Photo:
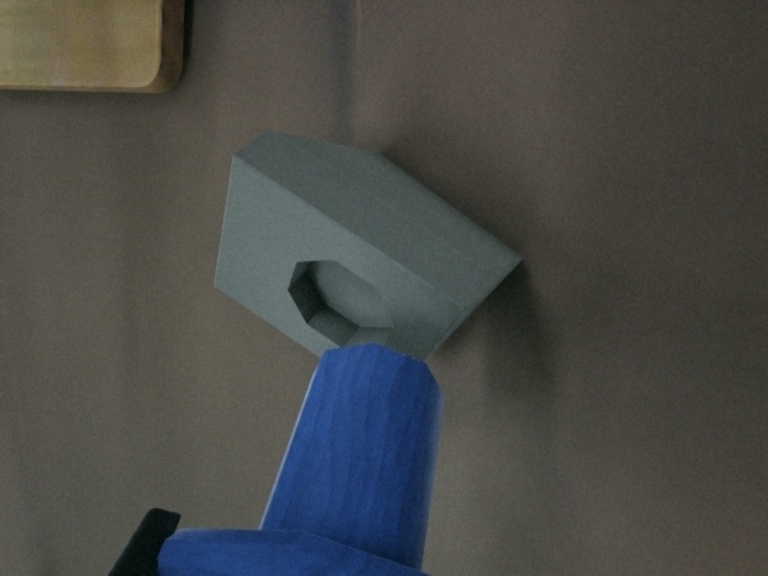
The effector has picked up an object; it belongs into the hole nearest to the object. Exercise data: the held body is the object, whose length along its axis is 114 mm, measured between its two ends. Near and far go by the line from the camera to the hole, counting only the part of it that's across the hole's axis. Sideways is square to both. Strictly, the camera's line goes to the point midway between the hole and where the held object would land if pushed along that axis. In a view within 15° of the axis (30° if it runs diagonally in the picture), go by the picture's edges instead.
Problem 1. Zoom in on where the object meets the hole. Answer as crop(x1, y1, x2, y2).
crop(130, 126, 580, 576)
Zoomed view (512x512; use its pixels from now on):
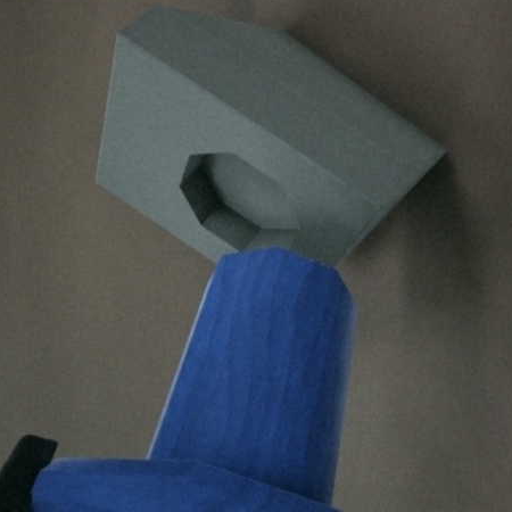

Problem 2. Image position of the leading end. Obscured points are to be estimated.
(281, 295)

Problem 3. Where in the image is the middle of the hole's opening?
(237, 206)

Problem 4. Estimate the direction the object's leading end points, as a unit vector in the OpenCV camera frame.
[0.19, -0.69, 0.70]

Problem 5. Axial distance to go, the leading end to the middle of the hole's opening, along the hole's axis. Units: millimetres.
18 mm

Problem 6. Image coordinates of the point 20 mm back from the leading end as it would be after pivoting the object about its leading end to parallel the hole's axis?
(239, 362)

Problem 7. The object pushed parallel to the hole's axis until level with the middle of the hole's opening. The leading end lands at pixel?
(314, 243)

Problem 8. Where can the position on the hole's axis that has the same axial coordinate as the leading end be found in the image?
(200, 253)

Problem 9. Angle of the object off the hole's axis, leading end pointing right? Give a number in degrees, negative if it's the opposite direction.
-15.0

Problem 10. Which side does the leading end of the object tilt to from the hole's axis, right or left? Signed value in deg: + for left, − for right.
15.0
